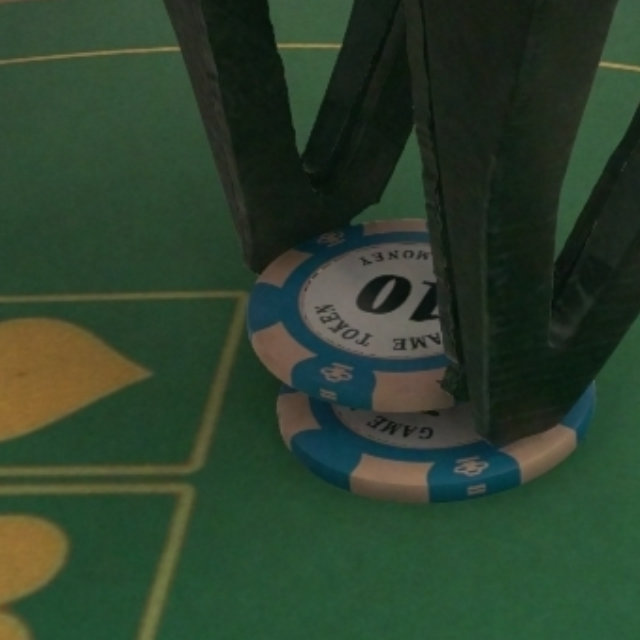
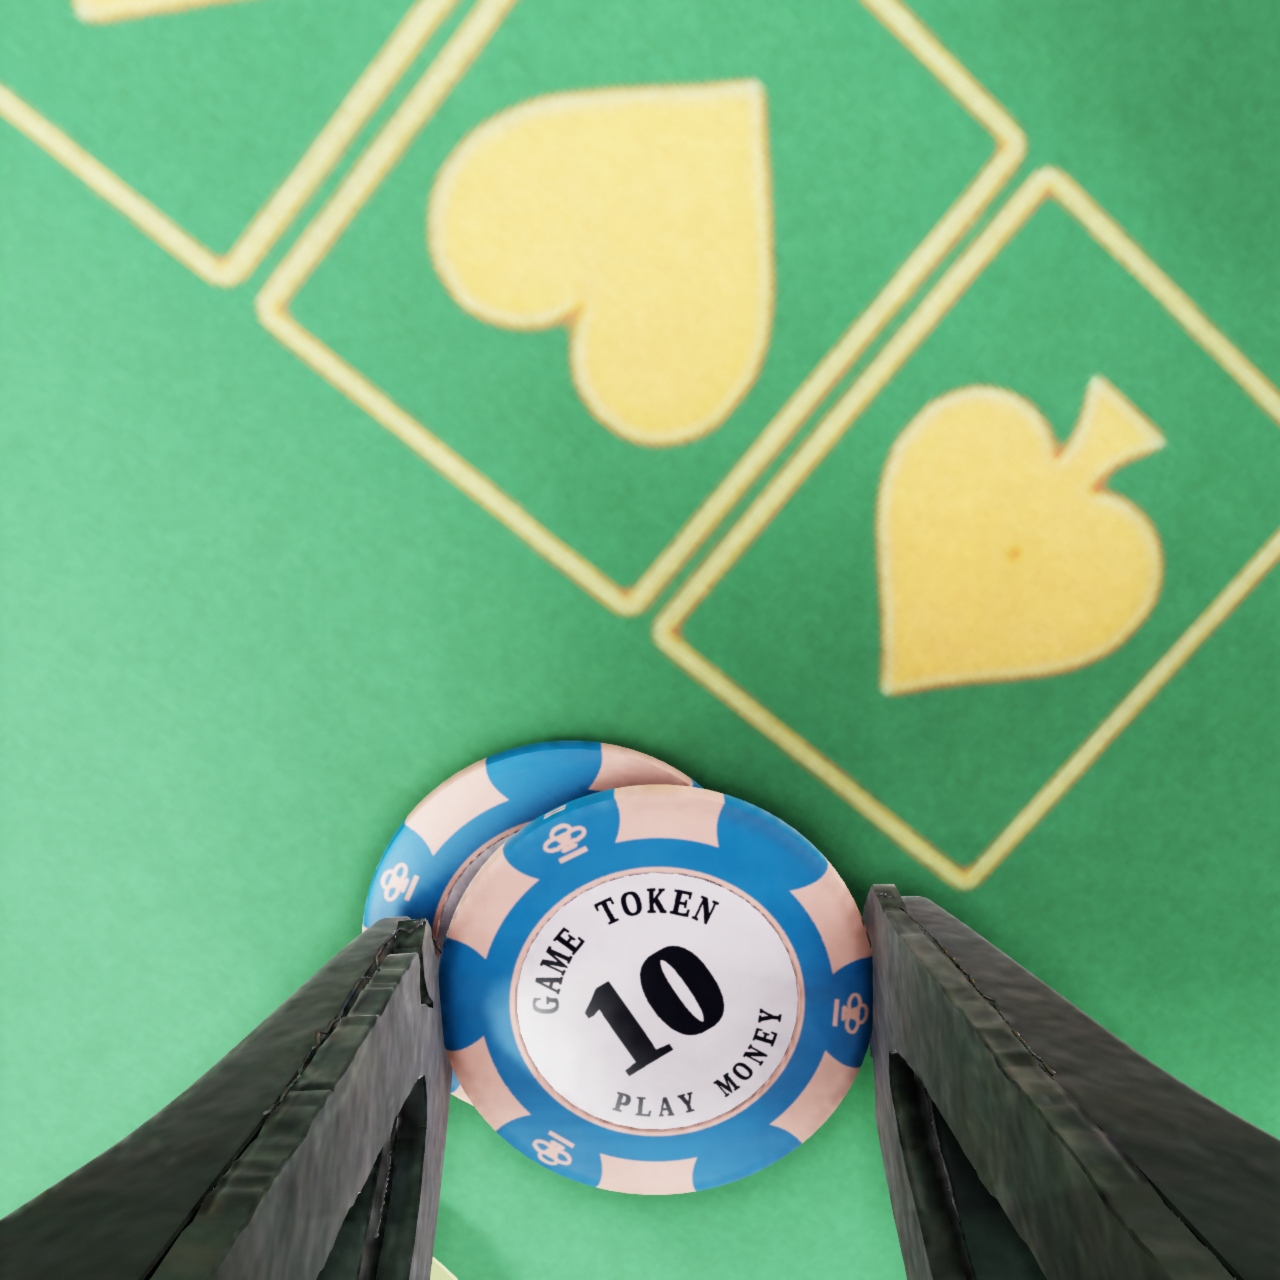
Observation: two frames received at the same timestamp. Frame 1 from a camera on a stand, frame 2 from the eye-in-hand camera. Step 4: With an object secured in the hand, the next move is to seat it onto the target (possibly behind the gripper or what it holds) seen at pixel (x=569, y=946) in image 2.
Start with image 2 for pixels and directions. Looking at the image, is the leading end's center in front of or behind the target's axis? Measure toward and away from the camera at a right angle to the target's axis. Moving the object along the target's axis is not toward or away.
Behind
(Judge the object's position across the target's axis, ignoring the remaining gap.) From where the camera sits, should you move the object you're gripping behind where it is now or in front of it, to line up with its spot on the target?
In front
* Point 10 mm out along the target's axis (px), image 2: [569, 1003]
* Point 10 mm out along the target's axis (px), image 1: [430, 315]
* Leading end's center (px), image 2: [656, 985]
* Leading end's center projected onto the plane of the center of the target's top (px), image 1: [406, 353]
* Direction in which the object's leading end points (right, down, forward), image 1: [0.04, 0.86, 0.50]
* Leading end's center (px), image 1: [403, 318]
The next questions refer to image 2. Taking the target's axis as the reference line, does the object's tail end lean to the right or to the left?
Left
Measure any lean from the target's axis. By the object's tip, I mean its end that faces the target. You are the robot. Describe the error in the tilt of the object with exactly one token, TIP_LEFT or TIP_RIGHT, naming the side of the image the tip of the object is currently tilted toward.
TIP_RIGHT
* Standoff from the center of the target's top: 0.5 cm
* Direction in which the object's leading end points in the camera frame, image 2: [-0.01, -0.19, 0.98]
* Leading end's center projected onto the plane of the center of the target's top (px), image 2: [651, 957]
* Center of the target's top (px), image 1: [435, 383]
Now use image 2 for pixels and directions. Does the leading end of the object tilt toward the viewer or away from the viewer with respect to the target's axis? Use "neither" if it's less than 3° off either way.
neither
